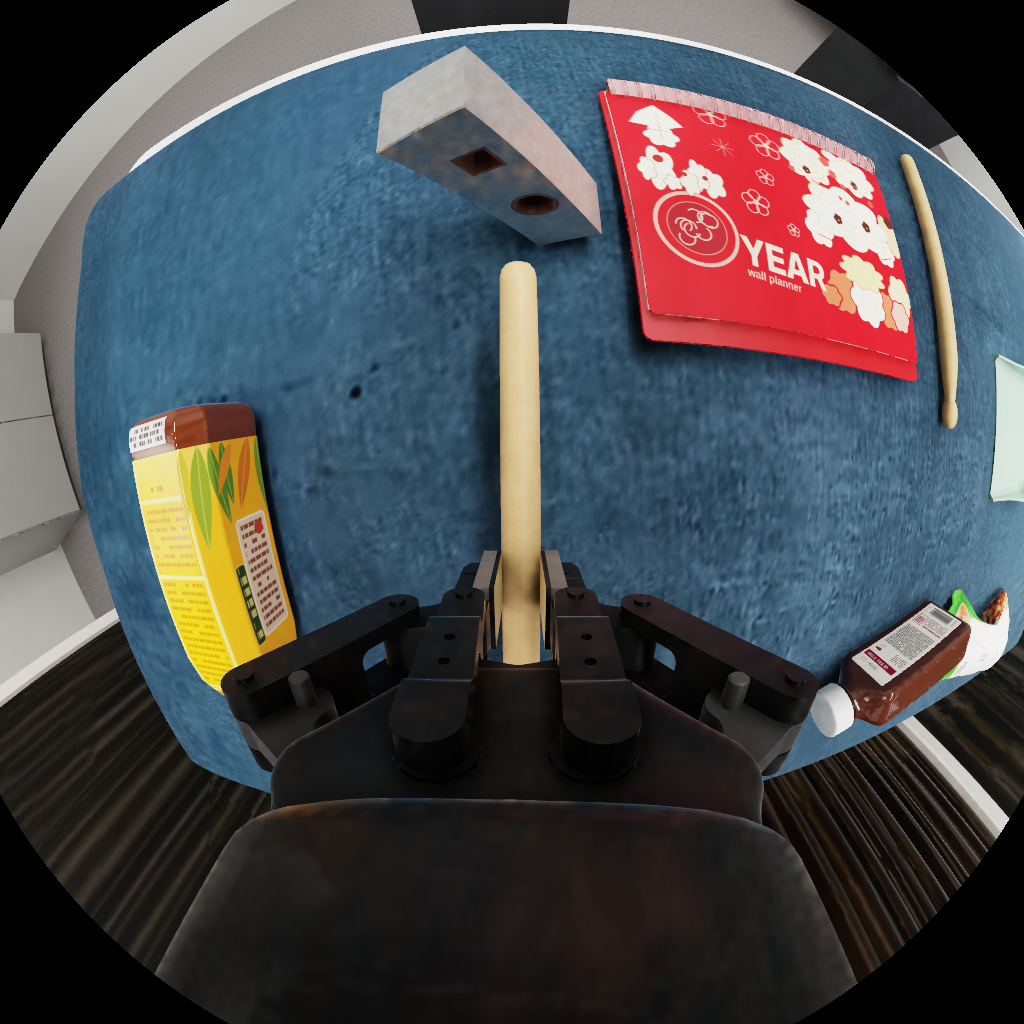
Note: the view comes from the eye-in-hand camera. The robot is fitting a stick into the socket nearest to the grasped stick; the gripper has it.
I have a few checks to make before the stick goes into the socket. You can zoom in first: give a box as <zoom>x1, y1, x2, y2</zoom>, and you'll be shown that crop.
<zoom>390, 80, 670, 360</zoom>
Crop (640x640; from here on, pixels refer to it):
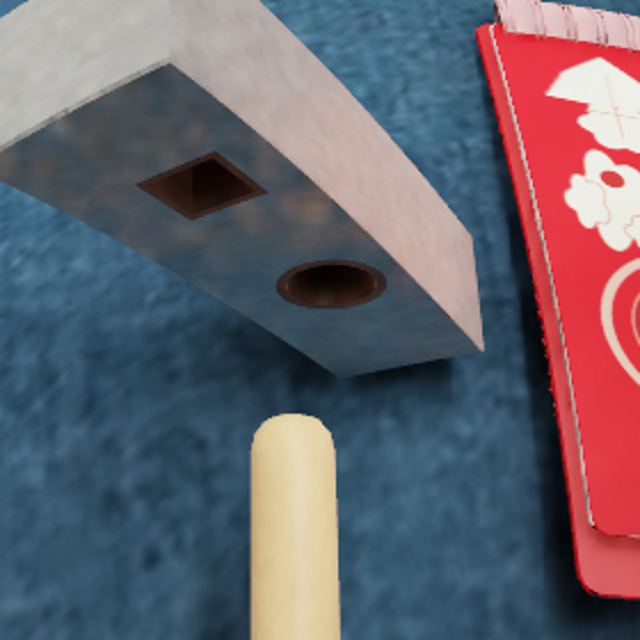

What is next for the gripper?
Move the stick 8 mm to the right and 9 mm away from the viewer. Then push it straight in.
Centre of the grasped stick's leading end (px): (292, 418)
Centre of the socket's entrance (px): (331, 285)
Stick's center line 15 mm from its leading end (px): (293, 504)
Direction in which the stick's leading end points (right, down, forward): [-0.01, -0.97, -0.24]
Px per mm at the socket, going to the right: 5.8

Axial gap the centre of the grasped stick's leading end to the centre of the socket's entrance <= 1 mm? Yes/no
No
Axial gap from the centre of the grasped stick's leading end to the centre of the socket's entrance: 30 mm
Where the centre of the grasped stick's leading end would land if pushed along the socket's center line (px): (284, 263)
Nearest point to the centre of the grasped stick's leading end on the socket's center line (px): (340, 434)
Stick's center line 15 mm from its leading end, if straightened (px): (296, 504)
